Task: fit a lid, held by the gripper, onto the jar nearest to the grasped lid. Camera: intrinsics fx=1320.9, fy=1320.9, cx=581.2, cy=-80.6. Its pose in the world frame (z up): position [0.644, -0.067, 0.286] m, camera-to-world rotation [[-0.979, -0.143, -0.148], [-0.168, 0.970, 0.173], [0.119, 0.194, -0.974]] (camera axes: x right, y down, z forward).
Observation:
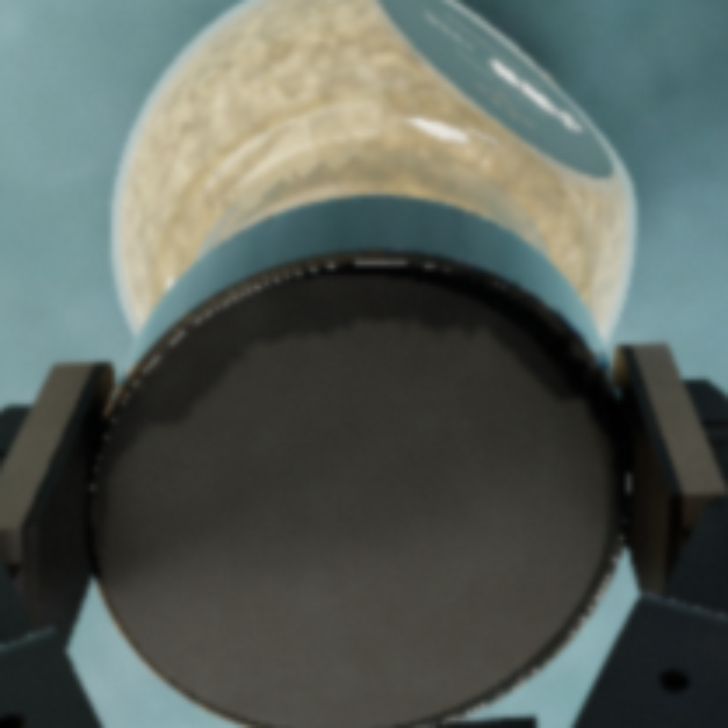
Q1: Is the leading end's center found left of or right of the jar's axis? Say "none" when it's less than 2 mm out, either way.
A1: none
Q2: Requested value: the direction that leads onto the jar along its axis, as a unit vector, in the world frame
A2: [0.00, 0.00, -1.00]
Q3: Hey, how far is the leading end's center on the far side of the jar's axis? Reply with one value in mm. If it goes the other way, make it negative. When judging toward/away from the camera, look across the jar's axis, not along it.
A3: -6
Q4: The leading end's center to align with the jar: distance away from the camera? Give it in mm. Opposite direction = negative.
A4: +6
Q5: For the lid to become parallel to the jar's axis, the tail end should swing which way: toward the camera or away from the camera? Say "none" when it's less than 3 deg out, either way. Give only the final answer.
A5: none
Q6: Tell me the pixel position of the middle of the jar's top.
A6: (370, 368)
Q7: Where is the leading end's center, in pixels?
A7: (370, 424)
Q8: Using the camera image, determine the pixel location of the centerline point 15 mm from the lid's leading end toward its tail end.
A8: (368, 492)
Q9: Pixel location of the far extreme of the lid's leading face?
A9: (355, 643)
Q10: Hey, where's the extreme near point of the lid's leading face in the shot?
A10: (386, 192)
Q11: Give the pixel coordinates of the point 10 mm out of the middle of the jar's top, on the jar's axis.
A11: (368, 403)
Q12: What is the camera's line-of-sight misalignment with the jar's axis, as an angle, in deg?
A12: 30 deg
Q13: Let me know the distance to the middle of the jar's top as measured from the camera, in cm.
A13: 21.7 cm
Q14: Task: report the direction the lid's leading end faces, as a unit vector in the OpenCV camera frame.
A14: [-0.13, -0.18, 0.97]
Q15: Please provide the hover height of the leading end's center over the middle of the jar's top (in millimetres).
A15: 25 mm
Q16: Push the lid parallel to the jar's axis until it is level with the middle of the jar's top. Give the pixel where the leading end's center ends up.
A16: (376, 332)
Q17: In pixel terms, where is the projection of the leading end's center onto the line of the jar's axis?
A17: (364, 464)
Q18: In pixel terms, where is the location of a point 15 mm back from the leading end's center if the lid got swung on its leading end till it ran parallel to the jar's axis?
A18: (366, 493)
